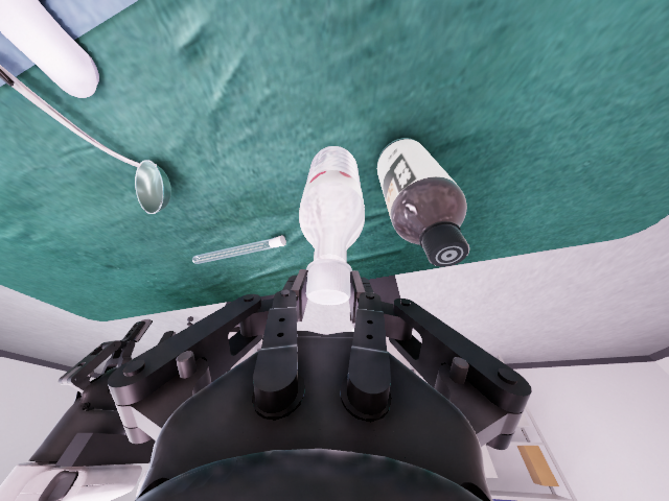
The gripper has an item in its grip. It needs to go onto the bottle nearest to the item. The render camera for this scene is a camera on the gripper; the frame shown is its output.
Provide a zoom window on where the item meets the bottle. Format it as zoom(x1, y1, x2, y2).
zoom(280, 240, 390, 350)
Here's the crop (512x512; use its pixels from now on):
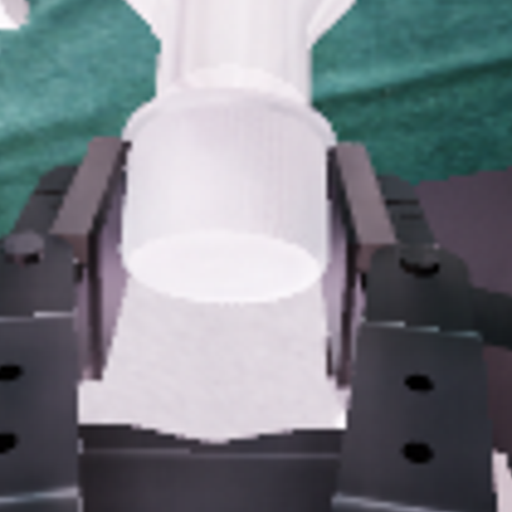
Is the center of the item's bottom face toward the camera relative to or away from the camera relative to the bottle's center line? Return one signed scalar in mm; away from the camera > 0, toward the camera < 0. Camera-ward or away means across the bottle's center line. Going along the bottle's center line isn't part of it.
-0.4
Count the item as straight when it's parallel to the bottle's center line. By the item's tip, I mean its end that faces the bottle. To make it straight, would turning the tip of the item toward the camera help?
No
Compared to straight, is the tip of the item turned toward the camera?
Yes
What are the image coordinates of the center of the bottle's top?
(231, 120)
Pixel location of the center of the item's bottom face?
(229, 142)
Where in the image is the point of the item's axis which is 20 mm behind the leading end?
(224, 257)
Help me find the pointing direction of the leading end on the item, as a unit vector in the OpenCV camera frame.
[0.02, -0.82, 0.57]
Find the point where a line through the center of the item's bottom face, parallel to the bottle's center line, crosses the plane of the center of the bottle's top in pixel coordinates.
(230, 118)
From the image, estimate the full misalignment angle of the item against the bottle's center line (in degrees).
10.2 degrees
